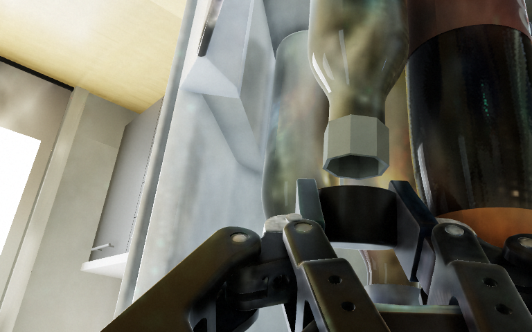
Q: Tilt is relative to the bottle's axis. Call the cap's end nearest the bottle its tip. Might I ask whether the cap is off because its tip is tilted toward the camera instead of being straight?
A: Yes

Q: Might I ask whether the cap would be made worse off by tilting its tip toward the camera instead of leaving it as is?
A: Yes
